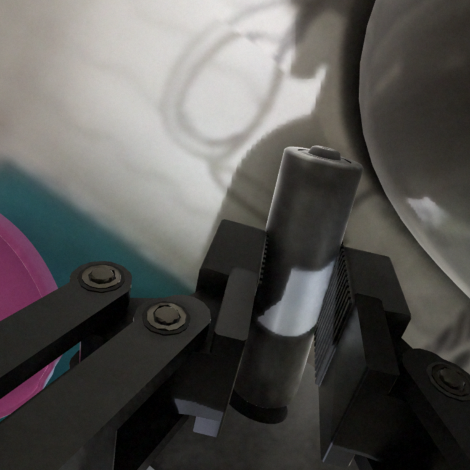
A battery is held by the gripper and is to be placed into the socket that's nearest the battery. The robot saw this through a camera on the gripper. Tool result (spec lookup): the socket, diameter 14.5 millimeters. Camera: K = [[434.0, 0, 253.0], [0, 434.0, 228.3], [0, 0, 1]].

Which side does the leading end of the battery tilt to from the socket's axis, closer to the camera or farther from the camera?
farther

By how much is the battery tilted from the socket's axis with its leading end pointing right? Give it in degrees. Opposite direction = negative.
+8

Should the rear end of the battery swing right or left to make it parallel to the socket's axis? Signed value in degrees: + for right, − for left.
+8

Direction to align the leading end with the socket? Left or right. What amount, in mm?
left, 0.6 mm
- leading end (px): (263, 385)
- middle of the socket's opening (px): (254, 398)
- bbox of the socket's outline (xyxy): [220, 375, 287, 424]
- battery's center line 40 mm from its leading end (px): (314, 194)
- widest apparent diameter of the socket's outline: 74 px
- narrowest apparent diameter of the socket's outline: 38 px
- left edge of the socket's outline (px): (222, 381)
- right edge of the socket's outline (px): (287, 415)
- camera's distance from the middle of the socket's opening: 9.3 cm
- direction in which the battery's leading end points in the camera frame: [-0.21, 0.93, 0.30]
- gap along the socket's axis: 3.1 mm
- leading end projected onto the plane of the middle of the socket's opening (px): (257, 398)
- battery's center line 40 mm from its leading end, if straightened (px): (347, 201)
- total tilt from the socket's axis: 12°
